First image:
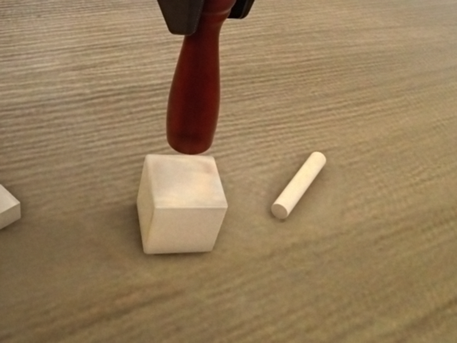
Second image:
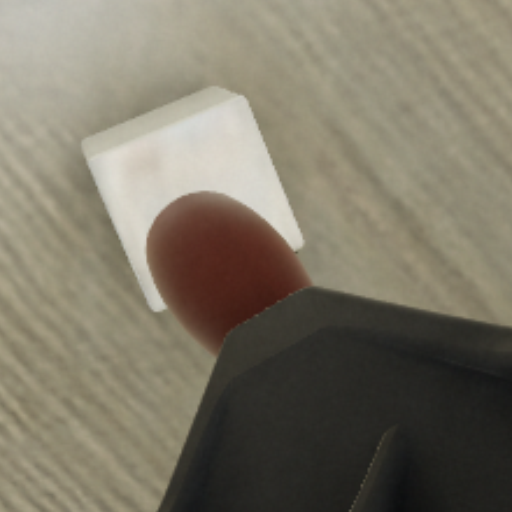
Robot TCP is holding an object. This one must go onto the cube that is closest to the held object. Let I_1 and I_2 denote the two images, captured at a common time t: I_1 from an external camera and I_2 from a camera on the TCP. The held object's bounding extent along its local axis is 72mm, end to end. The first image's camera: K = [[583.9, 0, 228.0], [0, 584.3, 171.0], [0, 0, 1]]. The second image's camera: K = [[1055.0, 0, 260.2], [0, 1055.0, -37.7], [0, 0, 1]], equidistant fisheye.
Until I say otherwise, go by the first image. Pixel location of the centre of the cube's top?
x=186, y=178
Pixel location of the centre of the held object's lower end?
x=189, y=139
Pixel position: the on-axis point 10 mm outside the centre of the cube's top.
x=190, y=160
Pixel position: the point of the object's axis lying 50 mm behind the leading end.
x=201, y=27
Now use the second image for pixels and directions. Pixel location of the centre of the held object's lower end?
x=201, y=244
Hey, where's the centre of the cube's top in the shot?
x=199, y=206
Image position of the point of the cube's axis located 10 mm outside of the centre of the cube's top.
x=210, y=218
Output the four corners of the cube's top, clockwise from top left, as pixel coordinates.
x=86, y=161, x=246, y=94, x=308, y=247, x=153, y=315
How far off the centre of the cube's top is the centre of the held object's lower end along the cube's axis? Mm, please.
18 mm
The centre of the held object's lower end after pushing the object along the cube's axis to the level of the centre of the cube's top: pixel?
x=183, y=221
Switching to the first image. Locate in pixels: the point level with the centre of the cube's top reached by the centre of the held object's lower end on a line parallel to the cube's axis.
x=181, y=172
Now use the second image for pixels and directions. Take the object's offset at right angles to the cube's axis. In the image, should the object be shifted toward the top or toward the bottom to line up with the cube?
Toward the top
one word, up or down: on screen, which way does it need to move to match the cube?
up
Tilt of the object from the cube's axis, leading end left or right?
Left
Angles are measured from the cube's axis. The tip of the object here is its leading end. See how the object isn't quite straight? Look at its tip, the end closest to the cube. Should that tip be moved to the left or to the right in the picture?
Right
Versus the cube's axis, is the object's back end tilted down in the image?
Yes
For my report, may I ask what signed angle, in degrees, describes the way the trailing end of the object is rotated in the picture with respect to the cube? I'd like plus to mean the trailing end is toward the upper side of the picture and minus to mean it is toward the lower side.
-5°
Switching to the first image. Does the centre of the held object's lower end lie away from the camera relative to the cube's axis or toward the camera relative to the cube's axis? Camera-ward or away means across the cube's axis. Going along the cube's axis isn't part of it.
Away
